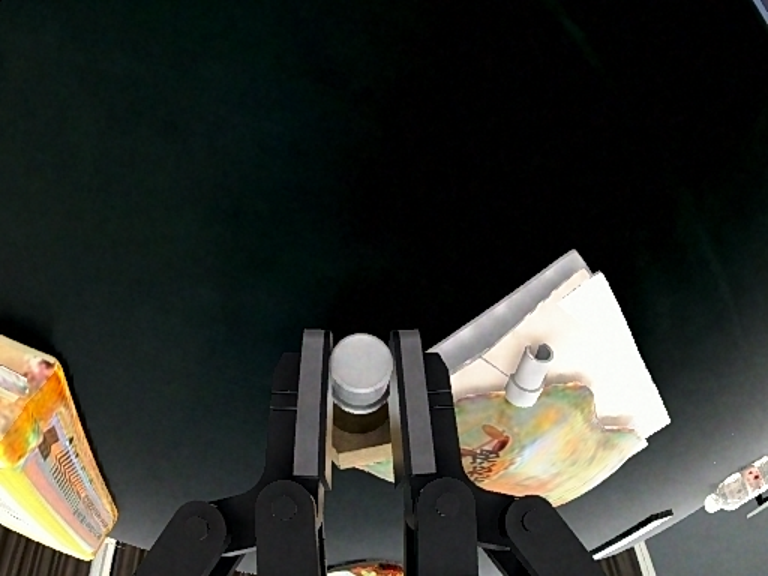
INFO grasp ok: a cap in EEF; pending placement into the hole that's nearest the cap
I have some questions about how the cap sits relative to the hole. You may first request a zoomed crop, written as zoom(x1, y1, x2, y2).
zoom(270, 330, 420, 480)
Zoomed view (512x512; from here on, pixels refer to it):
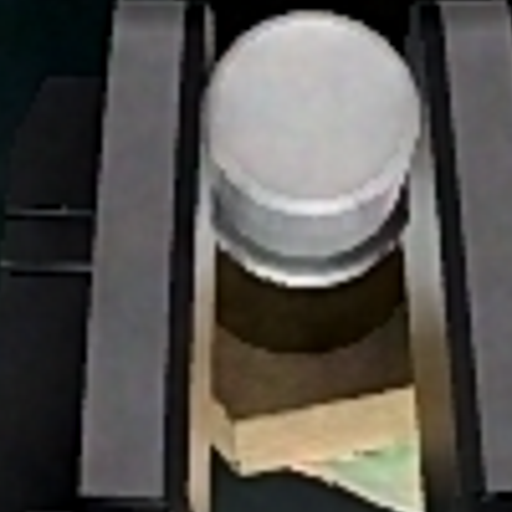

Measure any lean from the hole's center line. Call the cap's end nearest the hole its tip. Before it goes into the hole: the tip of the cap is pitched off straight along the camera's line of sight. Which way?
Away from the lens

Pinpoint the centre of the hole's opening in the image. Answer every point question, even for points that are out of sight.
(299, 241)

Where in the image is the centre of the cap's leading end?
(306, 178)

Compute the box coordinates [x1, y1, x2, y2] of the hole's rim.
[179, 133, 419, 355]

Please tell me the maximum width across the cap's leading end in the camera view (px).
224 px

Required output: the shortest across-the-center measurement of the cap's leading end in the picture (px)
212 px

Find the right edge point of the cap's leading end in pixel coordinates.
(418, 185)

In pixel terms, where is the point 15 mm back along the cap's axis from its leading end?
(310, 125)

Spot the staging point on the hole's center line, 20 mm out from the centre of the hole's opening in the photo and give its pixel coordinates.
(304, 154)

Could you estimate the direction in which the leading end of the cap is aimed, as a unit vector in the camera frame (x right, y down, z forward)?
[-0.08, 0.48, 0.87]

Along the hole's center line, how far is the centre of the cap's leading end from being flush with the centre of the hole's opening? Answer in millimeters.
14 mm

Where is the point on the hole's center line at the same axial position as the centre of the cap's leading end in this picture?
(303, 182)

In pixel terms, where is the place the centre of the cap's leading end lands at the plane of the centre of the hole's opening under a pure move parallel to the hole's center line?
(302, 237)

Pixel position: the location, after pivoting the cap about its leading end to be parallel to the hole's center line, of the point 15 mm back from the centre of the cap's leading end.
(311, 99)
